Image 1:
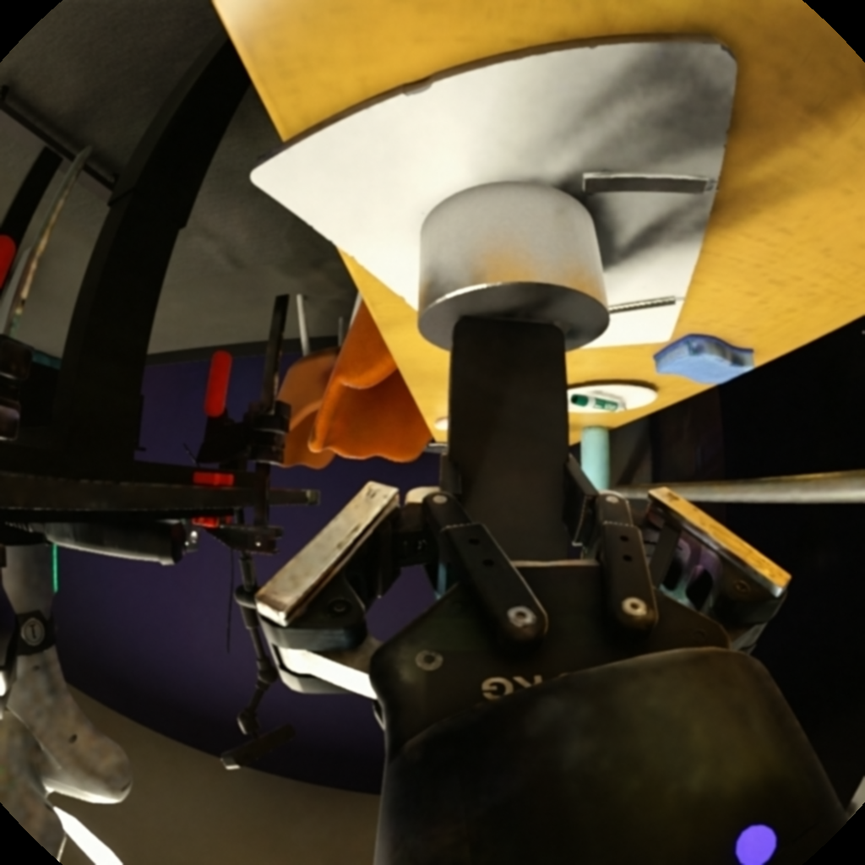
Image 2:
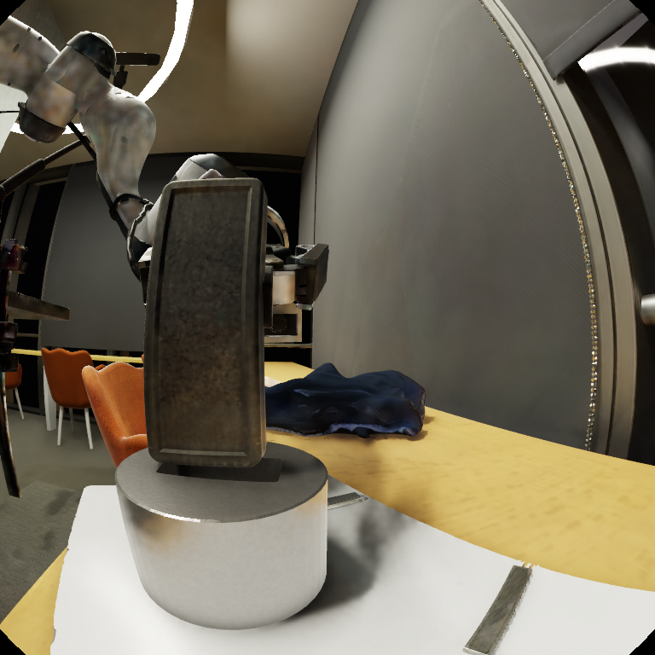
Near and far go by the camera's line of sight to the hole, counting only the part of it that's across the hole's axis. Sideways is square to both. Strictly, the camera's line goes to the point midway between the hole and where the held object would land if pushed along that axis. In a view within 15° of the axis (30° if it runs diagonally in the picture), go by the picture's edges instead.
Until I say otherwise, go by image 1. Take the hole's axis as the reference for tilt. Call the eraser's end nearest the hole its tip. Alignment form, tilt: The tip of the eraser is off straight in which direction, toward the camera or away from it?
The tip is off straight by 2° away from the camera.
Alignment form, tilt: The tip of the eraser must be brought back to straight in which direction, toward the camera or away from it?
The tip must be brought back 2° toward the camera.
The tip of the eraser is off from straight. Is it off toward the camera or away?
away
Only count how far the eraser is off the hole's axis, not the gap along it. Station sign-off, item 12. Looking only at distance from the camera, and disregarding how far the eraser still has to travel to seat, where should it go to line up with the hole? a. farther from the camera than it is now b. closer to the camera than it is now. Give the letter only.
a
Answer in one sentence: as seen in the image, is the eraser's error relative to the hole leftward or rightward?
Its error is leftward.
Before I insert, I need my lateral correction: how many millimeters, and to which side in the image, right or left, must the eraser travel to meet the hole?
4.6 mm, right
